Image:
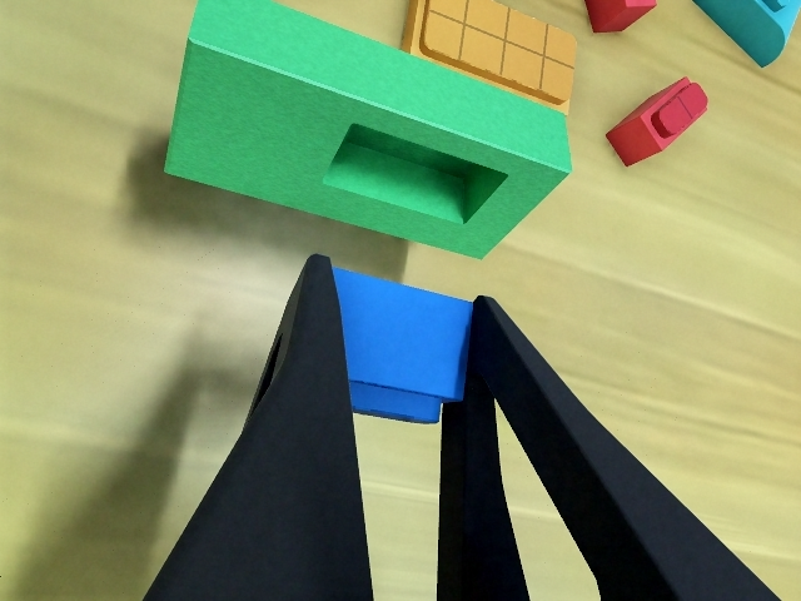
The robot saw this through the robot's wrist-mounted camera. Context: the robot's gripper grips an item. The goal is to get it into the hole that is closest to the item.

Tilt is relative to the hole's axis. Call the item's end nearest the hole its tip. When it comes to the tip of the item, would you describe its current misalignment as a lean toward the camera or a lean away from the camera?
Toward
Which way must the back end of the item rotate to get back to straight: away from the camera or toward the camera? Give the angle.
Toward the camera, 15°
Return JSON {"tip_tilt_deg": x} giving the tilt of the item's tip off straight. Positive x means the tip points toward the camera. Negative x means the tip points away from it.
{"tip_tilt_deg": 15}
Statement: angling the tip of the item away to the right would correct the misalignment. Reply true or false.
false
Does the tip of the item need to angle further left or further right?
Further left
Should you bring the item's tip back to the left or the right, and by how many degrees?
The left, 6°
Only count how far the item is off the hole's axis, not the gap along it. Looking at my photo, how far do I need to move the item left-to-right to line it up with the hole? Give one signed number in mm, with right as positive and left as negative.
+5 mm
